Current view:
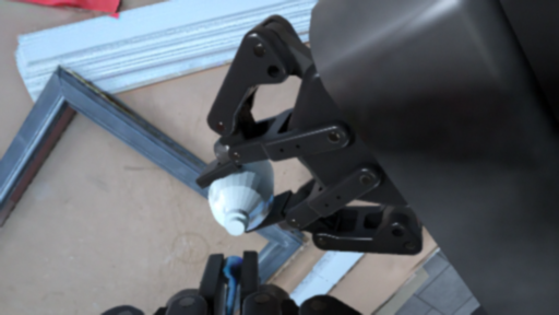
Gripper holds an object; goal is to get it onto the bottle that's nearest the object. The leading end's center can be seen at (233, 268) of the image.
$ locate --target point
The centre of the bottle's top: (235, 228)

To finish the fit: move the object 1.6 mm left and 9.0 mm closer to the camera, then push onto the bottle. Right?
No. Tilt the object's back end 4° farther from the camera, pivoting on its leading end. Then make that move, and guide it straight on.
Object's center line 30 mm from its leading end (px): (227, 313)
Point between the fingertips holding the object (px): (234, 273)
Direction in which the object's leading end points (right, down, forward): [-0.05, -0.27, 0.96]
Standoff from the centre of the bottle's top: 20.0 mm
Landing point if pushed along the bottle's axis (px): (236, 243)
